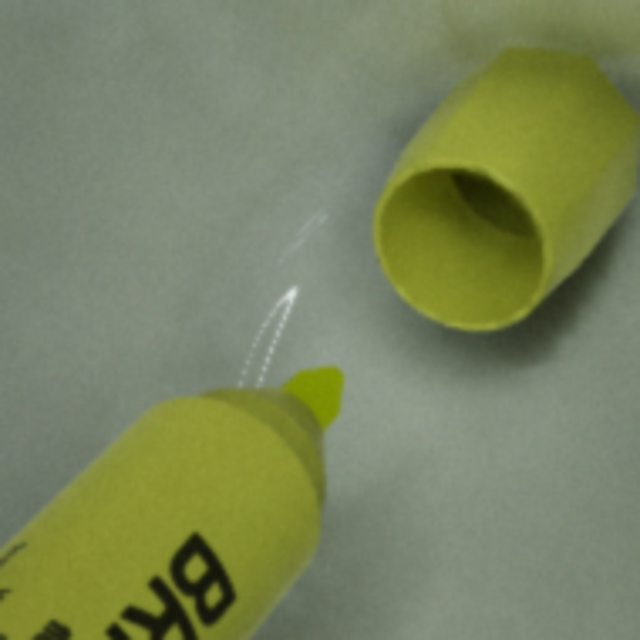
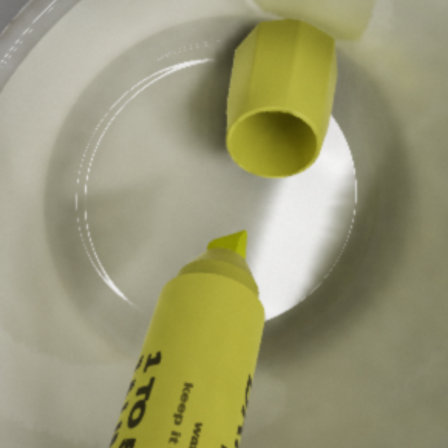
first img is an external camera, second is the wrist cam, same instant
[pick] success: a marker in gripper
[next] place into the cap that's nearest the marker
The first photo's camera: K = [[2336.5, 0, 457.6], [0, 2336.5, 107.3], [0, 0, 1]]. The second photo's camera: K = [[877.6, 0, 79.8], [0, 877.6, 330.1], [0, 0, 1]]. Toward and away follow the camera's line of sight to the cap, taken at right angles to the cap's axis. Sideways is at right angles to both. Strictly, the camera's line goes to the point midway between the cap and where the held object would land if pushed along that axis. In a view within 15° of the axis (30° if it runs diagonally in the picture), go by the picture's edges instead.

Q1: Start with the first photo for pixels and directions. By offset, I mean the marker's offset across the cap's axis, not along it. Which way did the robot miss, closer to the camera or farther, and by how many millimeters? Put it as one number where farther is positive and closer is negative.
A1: +3.3 mm
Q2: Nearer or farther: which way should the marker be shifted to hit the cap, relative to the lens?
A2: Nearer
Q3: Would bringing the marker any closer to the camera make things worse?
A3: No
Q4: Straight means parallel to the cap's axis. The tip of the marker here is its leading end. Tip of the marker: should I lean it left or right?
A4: Left.
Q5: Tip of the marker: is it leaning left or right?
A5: Right.
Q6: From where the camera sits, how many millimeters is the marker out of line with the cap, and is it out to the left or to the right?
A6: 1.8 mm, to the left
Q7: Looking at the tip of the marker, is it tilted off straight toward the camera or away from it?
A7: Toward
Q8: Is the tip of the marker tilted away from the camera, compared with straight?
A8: No
